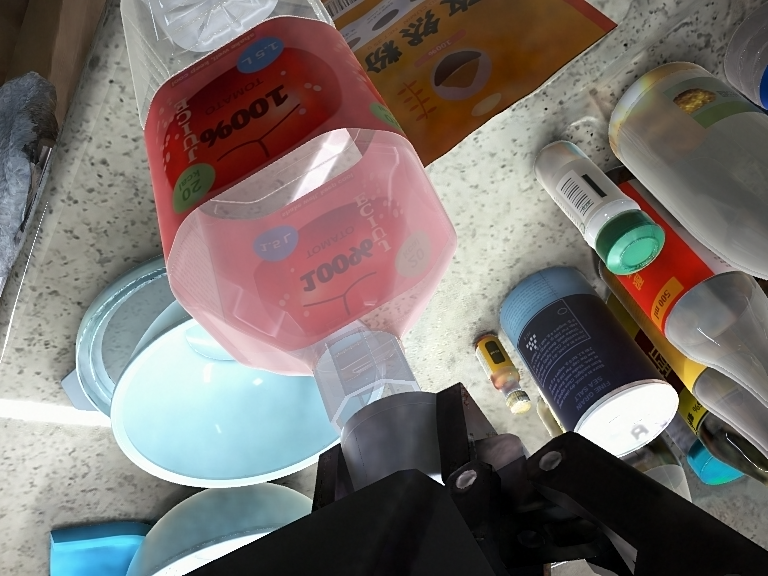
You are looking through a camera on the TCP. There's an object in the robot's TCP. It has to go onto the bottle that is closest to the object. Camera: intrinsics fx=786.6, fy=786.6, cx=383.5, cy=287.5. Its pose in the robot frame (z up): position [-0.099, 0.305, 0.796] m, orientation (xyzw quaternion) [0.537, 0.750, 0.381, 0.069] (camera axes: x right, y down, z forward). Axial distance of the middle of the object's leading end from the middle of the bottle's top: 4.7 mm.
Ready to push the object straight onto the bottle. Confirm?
No. Swing the object's tail end 6° to the right and 3° toward the viewer, pivoting on its leading end. Move the object 3.5 mm to the left and 3.4 mm toward the viewer. Then push it straight on.
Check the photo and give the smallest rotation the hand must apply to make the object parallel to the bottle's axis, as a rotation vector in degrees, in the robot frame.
[-3, -6, 0]
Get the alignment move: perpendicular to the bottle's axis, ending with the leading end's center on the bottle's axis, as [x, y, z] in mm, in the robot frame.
[-0.4, -4.9, 0.0]
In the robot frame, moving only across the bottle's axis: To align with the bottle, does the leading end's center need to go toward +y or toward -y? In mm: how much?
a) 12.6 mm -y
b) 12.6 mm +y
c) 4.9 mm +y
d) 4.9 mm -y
d
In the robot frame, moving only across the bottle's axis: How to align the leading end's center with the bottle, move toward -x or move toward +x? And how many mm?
-x, 0.4 mm
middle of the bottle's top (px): x=379, y=412
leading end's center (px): x=399, y=427
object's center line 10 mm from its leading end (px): x=407, y=459
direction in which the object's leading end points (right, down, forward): [-0.22, -0.71, 0.67]
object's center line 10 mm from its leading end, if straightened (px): x=411, y=456
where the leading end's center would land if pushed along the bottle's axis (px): x=393, y=414
